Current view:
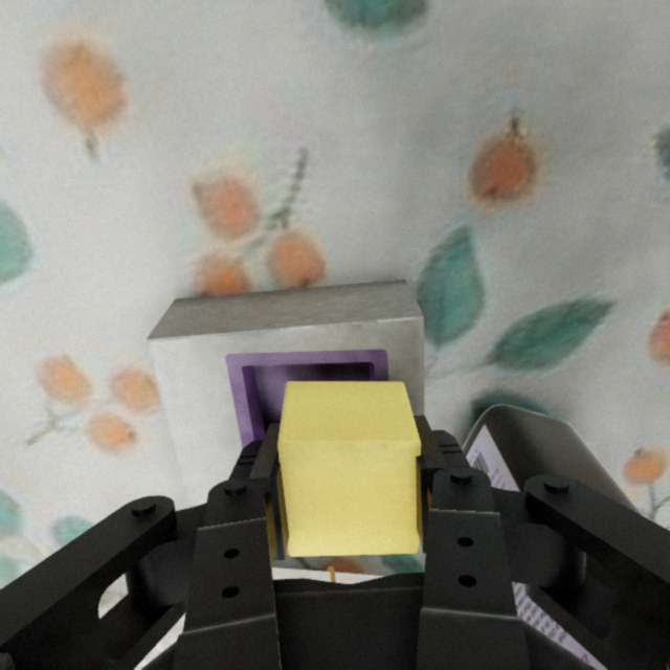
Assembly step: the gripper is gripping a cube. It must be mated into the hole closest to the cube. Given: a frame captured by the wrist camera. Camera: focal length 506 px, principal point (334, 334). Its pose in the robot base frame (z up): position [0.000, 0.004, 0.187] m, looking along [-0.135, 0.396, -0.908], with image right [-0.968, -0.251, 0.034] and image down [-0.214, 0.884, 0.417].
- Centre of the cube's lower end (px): (348, 431)
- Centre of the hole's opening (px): (314, 419)
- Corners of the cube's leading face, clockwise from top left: (285, 380), (404, 374), (405, 479), (296, 484)
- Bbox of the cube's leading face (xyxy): [285, 374, 405, 484]
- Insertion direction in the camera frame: [-0.03, -0.42, 0.91]
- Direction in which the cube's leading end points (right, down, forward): [0.00, -0.35, 0.94]
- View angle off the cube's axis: 31°
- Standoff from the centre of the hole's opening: 3 mm
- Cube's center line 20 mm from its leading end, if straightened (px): (352, 473)
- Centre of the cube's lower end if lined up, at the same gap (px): (314, 425)
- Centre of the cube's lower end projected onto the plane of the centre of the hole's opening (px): (347, 425)
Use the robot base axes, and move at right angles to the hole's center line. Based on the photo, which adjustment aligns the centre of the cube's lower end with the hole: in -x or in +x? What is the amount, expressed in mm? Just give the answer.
+x, 11 mm
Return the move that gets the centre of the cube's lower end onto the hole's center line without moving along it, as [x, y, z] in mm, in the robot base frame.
[11.1, -0.1, 0.0]
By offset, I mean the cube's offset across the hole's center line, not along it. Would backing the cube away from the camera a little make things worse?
Yes
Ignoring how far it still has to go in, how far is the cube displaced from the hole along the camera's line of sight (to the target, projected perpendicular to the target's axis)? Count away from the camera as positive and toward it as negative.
+3 mm
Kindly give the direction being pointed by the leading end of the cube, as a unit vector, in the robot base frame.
[-0.06, 0.06, -1.00]
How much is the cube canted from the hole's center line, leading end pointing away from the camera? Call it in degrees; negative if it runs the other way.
4
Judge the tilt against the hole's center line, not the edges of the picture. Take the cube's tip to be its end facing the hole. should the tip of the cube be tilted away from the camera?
no
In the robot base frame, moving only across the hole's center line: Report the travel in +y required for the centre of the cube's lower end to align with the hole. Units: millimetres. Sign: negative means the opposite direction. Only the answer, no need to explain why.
0
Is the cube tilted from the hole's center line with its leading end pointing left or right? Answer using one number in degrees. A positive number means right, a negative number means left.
2
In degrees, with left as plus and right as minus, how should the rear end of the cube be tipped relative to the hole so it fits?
-2°
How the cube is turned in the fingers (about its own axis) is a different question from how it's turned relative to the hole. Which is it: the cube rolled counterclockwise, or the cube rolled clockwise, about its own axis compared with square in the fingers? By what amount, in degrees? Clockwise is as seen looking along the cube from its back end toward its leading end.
Clockwise, 1°
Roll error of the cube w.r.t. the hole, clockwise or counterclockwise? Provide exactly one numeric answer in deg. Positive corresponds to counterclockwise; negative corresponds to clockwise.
-1
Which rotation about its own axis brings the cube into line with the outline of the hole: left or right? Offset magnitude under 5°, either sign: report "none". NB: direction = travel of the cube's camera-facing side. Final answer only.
none
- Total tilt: 5°
